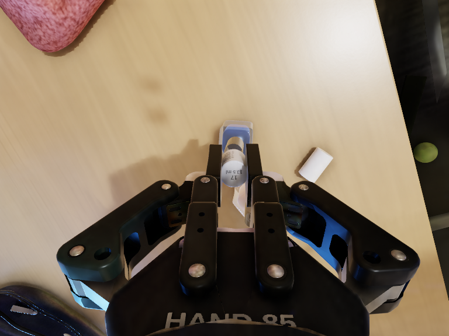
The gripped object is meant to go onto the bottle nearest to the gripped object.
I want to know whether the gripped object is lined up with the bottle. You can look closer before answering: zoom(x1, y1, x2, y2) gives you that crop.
zoom(180, 110, 280, 210)
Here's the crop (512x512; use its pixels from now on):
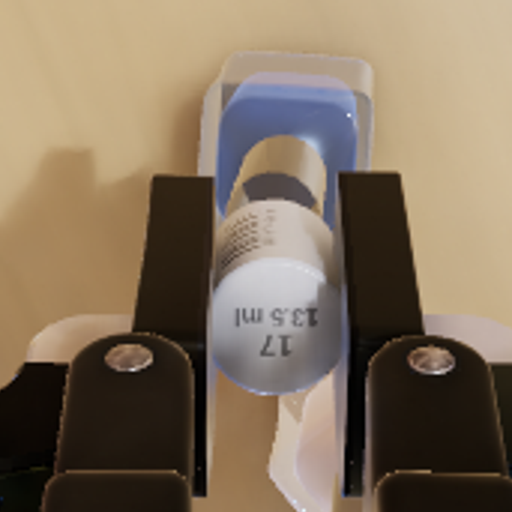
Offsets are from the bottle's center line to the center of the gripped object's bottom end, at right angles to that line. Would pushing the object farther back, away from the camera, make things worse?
Yes
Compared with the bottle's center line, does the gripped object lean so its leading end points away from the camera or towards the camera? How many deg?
Away, 1°
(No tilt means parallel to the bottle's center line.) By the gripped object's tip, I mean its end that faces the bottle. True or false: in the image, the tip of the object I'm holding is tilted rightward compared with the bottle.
False
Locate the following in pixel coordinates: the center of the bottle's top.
[273, 218]
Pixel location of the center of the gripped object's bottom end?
[273, 263]
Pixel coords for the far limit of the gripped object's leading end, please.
[259, 324]
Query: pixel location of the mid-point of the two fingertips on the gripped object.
[275, 250]
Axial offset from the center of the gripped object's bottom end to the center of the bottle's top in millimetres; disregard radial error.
Hard to tell from nearly end-on: about 8 to 30 mm. A look from the side would help.
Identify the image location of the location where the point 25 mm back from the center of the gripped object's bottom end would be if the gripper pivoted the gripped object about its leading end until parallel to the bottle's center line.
[259, 323]
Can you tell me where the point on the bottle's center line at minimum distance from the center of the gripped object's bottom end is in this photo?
[267, 239]
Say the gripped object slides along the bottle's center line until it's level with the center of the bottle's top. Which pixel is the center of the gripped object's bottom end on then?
[278, 240]
